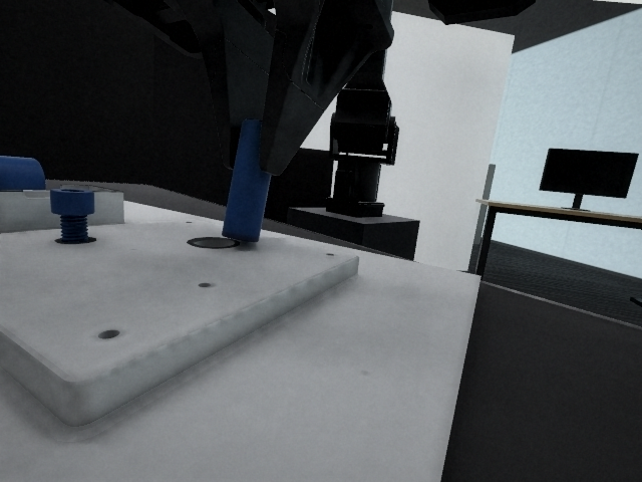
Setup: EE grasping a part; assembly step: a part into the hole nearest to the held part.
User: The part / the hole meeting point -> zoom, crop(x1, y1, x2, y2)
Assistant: crop(110, 70, 340, 300)
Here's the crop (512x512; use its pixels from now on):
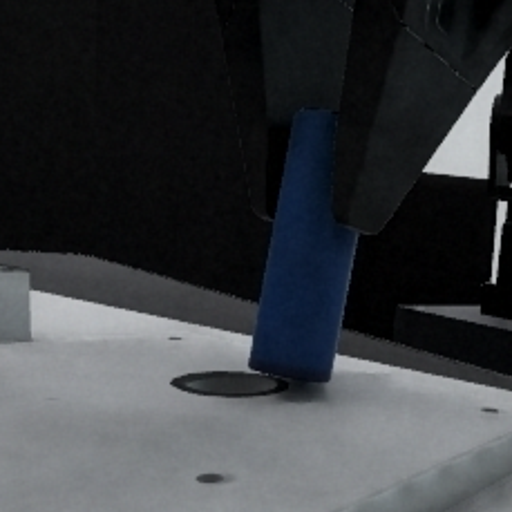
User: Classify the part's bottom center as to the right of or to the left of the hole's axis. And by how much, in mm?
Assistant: 10.8 mm right
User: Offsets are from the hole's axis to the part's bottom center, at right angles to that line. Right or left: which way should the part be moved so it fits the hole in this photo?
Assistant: left
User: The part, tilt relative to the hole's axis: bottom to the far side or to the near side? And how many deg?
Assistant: 7.7 deg to the near side
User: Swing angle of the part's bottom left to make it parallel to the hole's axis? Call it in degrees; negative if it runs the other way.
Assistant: -7.6
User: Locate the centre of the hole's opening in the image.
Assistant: [231, 383]
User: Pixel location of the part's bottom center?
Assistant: [289, 375]
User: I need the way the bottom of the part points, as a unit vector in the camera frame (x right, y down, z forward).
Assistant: [-0.19, 0.98, 0.03]
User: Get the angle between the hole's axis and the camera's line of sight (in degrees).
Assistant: 77.0
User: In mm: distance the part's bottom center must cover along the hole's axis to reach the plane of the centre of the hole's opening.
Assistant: 2.2 mm
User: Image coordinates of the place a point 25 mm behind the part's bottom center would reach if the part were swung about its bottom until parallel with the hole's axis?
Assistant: [295, 247]
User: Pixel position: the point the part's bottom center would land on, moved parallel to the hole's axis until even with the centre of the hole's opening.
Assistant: [288, 386]
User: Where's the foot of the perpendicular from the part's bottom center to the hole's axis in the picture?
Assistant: [232, 371]
